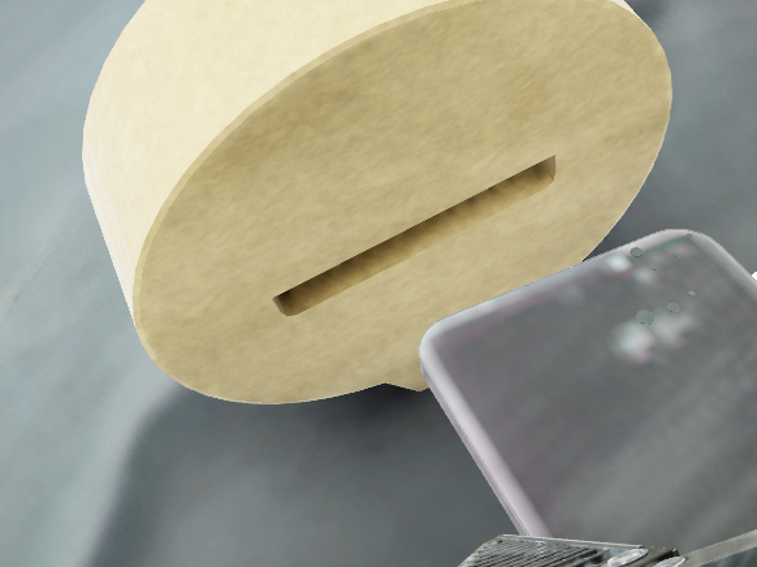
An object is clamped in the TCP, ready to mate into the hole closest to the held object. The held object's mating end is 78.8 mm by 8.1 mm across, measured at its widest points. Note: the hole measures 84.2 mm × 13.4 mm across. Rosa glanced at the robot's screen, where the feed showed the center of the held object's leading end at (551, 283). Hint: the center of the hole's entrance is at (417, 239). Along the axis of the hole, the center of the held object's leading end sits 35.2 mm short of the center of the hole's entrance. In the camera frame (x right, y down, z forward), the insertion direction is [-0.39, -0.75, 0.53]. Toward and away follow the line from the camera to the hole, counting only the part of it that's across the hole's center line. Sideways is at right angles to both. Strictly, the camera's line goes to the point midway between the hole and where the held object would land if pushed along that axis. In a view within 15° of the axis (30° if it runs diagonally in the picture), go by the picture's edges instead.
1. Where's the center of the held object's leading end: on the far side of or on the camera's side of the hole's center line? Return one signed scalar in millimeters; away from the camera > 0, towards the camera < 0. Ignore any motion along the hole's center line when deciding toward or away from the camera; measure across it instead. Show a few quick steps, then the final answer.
Leading end at (551, 283), hole at (417, 239)
Gap along the axis ≈ 35.2 mm
Pushed straight in, it lands at (482, 180)
Its miss has a component of 14.6 px towards the camera
Scale that way ≈ 2.01 px/mm
Offset = 14.6 / 2.01 = 7.3 mm
So: -7.3

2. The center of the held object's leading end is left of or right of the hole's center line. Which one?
Right

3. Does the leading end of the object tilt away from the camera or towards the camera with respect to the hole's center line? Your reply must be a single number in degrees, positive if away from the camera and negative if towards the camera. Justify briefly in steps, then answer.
If it were straight, the object would be seen about 65° from end-on
It's seen about 58° from end-on
Its rear end leans 65 - 58 = 7° towards the camera, so its leading end points away from the camera
So: 7

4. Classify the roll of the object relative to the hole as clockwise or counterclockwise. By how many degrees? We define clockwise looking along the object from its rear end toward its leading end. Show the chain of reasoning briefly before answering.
Across its leading end, its midline runs from (425, 334) to (670, 235)
Matched to the hole, that would run from (428, 351) to (673, 215)
So it's rolled about 12° clockwise
So: Clockwise, 12°
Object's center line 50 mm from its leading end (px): (683, 446)
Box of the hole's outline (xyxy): [271, 154, 556, 320]
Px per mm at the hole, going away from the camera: 1.9
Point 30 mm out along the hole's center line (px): (469, 326)
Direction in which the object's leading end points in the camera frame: [-0.39, -0.66, 0.64]
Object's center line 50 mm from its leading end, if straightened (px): (673, 463)
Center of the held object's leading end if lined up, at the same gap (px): (479, 342)
